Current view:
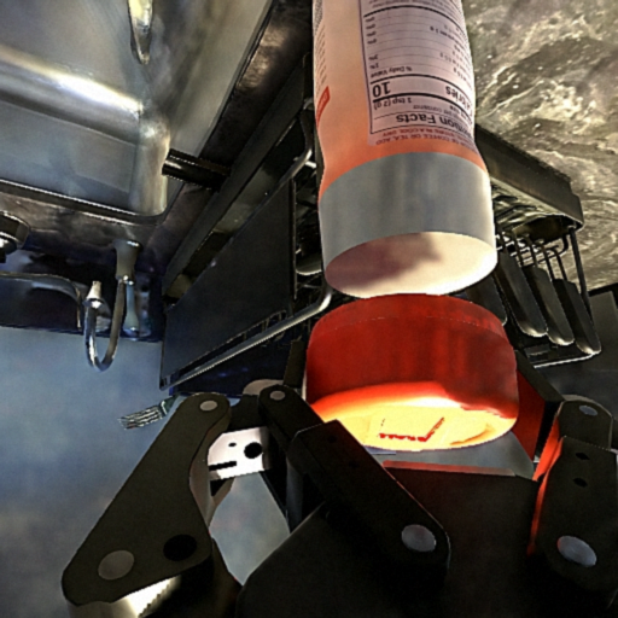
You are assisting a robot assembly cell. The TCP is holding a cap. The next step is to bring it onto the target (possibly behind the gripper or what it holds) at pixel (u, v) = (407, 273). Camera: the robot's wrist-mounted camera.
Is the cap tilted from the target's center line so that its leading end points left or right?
right
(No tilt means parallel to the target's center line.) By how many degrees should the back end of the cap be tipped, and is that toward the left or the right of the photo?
1.5°, toward the right.
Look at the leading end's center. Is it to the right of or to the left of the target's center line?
left
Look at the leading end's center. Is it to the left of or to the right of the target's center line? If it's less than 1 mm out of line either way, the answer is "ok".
left
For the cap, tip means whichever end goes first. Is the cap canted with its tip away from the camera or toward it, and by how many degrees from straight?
Tip away from the camera, 12.5°
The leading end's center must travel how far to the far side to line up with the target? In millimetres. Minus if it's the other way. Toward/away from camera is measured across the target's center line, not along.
-2.7
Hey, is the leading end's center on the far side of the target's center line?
yes
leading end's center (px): [402, 342]
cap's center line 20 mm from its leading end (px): [405, 391]
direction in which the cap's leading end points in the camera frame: [0.07, -0.86, 0.50]
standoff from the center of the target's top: 27.6 mm
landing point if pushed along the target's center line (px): [397, 276]
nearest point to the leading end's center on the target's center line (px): [413, 339]
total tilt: 12.6°
